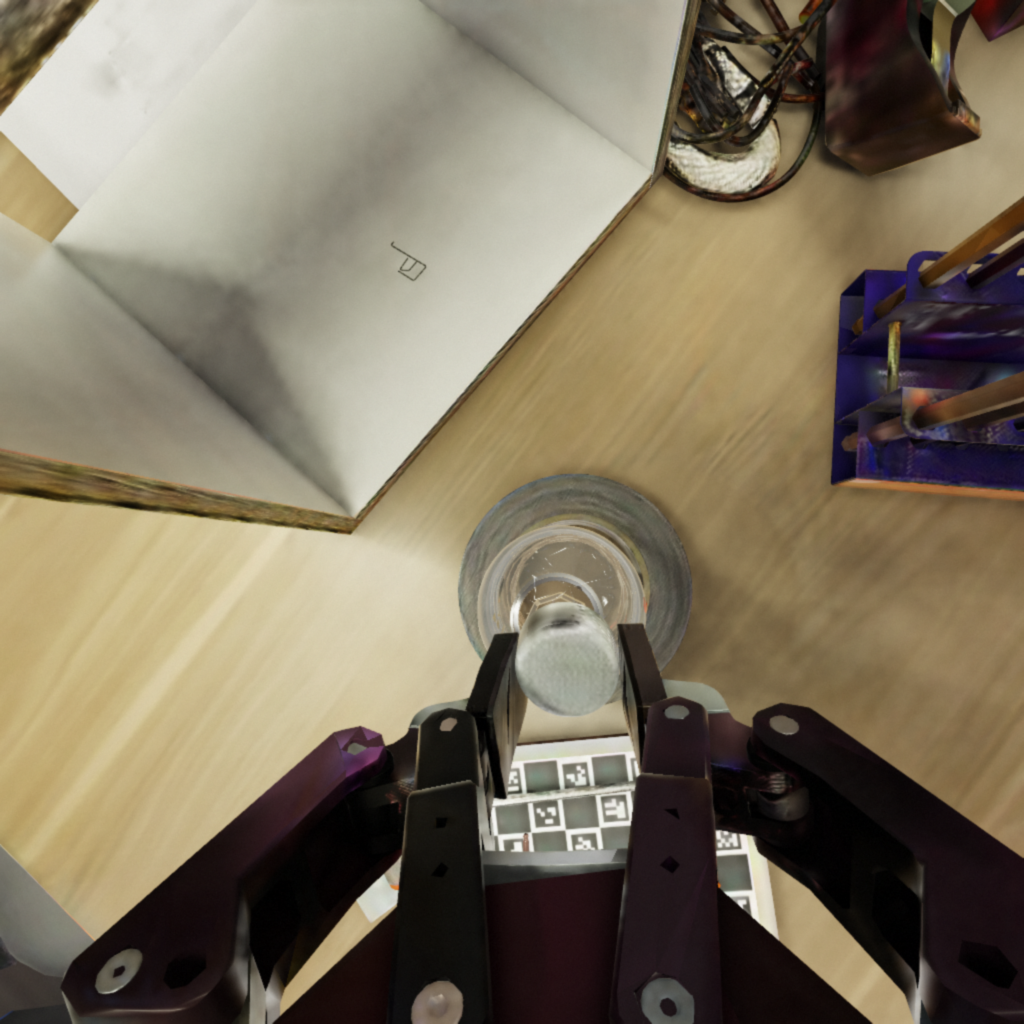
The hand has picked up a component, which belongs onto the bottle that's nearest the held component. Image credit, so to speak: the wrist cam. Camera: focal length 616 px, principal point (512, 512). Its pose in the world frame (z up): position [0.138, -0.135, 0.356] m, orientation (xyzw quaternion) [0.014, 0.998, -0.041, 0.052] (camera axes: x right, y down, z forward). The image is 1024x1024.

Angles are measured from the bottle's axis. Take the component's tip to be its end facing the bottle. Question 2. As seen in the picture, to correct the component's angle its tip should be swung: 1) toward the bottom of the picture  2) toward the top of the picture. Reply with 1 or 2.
1
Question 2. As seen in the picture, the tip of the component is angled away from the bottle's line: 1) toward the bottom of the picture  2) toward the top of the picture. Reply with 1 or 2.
2
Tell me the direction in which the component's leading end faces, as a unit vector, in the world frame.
[-0.03, -0.34, -0.94]
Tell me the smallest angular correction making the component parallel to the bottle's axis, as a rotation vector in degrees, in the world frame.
[20, -2, 0]
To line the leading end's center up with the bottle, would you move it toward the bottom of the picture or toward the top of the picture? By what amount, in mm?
Up, 2 mm
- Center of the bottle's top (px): (558, 628)
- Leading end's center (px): (567, 648)
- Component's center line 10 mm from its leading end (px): (565, 667)
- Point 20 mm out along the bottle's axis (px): (556, 636)
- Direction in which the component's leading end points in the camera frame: [0.12, -0.27, 0.96]
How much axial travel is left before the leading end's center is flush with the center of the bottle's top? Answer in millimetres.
Unclear when looking along the axis: roughly 9 to 29 mm. A look from the side would settle it.
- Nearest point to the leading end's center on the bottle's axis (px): (556, 638)
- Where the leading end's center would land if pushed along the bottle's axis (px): (568, 637)
